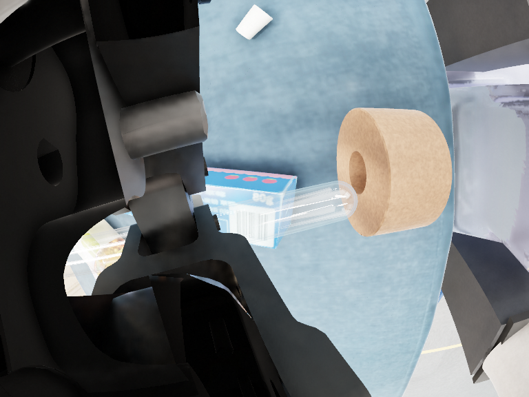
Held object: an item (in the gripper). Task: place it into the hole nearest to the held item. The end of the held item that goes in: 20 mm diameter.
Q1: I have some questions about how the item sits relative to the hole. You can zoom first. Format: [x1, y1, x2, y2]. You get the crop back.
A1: [180, 70, 390, 280]
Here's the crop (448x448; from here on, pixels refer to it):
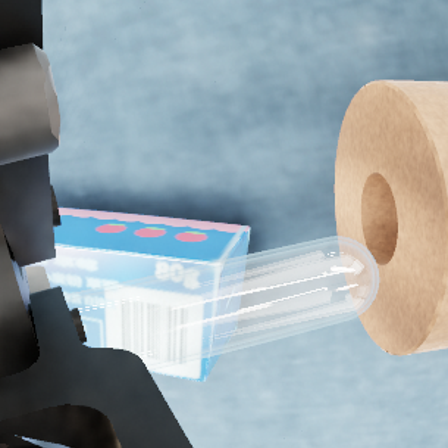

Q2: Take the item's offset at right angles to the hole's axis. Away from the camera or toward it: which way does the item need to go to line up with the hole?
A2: toward

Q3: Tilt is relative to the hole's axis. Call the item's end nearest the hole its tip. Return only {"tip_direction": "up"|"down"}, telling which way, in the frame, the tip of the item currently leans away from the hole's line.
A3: {"tip_direction": "up"}

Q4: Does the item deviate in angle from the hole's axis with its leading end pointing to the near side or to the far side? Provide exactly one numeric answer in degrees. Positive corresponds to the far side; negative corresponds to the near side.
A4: 6.5
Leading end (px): (373, 270)
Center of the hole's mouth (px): (378, 219)
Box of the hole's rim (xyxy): [361, 172, 397, 265]
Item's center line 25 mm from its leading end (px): (278, 293)
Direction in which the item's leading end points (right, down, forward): [0.97, -0.21, 0.13]
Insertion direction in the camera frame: [0.99, -0.10, 0.02]
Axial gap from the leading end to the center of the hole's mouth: 1.1 mm
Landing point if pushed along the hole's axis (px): (377, 269)
